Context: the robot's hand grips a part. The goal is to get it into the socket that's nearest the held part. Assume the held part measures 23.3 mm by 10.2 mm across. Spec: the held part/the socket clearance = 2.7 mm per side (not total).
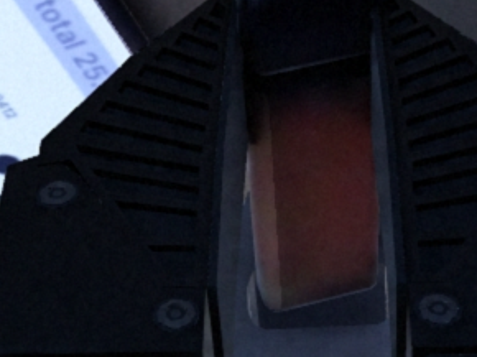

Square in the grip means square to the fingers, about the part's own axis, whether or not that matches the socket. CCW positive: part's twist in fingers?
+16°
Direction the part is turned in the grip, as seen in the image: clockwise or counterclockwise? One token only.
counterclockwise
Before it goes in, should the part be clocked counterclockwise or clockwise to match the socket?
clockwise
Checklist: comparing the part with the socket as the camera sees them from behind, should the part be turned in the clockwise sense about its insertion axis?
Yes
